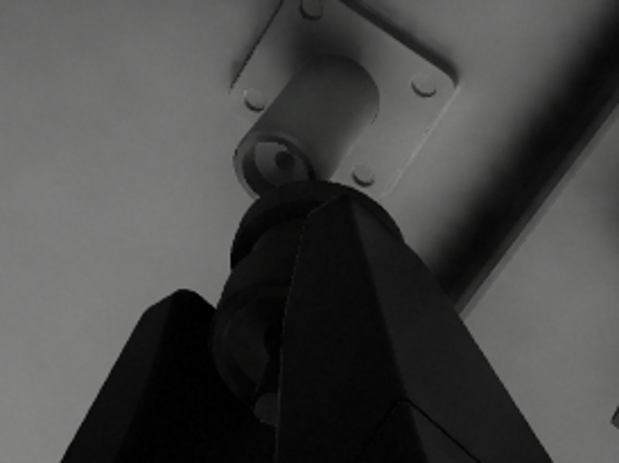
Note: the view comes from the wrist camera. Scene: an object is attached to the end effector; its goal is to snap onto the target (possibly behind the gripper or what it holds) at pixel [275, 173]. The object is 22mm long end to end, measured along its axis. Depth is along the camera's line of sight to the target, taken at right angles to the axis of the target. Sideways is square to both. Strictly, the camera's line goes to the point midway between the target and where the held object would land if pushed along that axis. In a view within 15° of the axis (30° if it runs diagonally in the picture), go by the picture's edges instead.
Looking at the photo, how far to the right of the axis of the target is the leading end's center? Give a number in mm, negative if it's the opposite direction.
7

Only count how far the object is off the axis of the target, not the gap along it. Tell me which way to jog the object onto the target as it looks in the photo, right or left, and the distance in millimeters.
Left, 7 millimeters

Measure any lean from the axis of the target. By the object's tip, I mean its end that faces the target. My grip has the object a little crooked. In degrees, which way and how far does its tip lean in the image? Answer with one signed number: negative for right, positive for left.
10°

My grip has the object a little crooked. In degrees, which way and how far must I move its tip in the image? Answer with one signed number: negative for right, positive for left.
-10°

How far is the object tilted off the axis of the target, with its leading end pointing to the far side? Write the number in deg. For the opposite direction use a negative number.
8

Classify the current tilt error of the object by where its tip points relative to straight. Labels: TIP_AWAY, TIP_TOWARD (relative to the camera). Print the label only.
TIP_AWAY
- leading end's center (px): (322, 251)
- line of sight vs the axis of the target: 39 degrees
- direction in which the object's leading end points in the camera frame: [0.19, -0.43, 0.88]
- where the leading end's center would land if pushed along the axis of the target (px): (345, 218)
